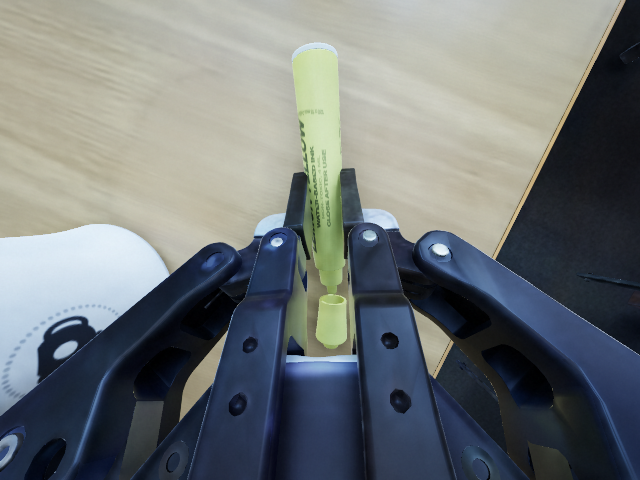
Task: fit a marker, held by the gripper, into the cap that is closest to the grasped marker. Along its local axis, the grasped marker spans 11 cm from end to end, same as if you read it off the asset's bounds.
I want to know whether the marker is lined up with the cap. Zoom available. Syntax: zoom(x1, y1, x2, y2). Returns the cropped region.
zoom(280, 230, 380, 330)
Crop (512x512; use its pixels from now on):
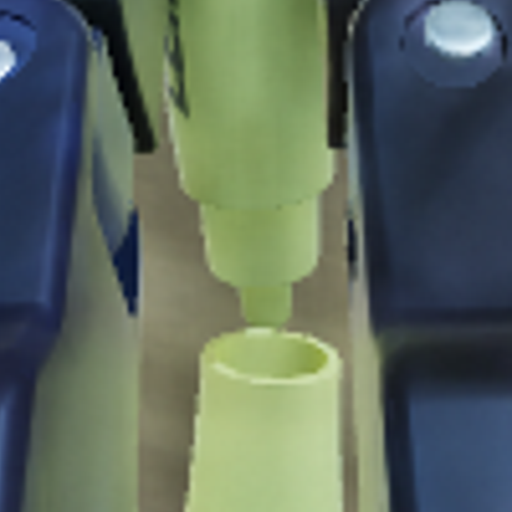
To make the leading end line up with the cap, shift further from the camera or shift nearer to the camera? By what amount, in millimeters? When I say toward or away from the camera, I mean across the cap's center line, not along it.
3 mm further
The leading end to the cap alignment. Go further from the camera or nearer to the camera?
further
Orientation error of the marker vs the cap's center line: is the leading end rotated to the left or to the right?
right
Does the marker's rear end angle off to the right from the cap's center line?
no
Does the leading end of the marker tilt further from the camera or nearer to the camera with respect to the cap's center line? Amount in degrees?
13° further
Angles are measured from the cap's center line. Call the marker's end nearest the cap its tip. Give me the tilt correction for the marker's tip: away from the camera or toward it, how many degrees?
Toward the camera, 13°
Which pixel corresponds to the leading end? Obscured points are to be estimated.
(268, 331)
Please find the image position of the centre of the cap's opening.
(270, 354)
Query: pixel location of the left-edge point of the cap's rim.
(213, 350)
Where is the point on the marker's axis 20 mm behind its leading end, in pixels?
(256, 168)
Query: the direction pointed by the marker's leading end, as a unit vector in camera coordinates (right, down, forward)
[0.08, 0.95, 0.31]
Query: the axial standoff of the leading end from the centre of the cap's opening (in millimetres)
4
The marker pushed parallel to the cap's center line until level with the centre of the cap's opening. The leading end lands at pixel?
(267, 364)
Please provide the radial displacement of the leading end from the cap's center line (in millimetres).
3
